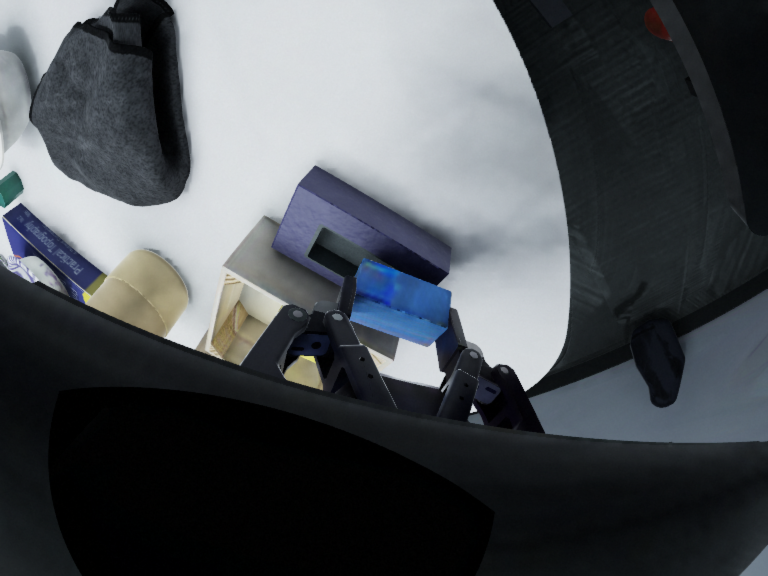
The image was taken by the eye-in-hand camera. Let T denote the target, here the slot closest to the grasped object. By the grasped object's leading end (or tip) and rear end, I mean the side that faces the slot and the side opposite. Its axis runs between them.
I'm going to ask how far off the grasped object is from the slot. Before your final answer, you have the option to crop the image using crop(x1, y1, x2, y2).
crop(230, 100, 550, 420)
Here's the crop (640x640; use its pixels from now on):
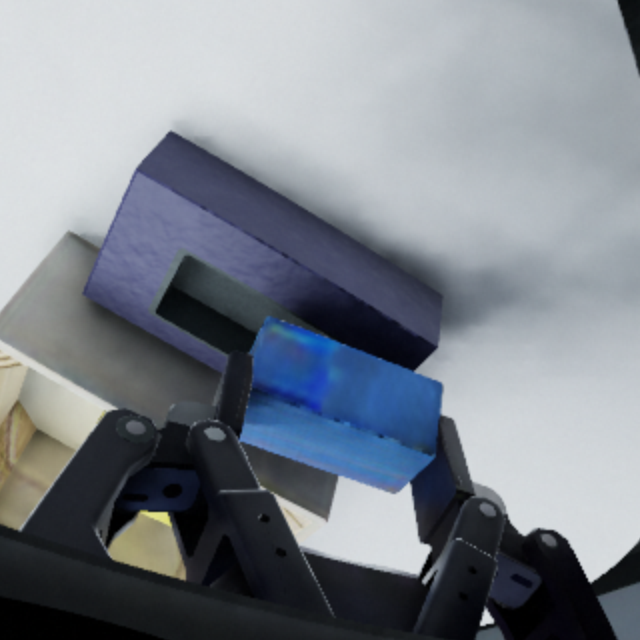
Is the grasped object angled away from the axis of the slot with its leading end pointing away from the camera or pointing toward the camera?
Toward
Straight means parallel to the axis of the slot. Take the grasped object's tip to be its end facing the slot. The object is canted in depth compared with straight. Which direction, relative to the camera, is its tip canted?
Toward the camera
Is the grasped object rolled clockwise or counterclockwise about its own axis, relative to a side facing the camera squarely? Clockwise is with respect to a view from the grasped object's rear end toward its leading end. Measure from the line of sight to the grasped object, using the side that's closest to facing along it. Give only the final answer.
Clockwise
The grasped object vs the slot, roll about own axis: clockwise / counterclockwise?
Counterclockwise
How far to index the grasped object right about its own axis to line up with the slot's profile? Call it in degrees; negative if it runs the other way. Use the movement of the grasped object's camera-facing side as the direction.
+8.6
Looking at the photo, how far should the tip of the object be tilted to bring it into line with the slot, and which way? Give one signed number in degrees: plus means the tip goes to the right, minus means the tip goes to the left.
2.8°
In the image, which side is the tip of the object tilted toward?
Left
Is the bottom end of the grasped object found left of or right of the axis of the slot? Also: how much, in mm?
Right, 33.2 mm
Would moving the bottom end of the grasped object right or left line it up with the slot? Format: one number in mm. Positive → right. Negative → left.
-33.2
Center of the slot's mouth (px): [248, 329]
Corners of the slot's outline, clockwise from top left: [185, 253], [349, 348], [304, 397], [153, 312]
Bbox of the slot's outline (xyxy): [153, 253, 349, 397]
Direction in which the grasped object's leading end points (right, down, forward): [0.19, -0.78, 0.60]
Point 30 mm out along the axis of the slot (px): [222, 392]
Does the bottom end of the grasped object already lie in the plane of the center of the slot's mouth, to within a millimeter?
No
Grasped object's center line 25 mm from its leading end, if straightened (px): [327, 431]
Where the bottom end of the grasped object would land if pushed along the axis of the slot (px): [346, 357]
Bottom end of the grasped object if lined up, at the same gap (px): [242, 345]
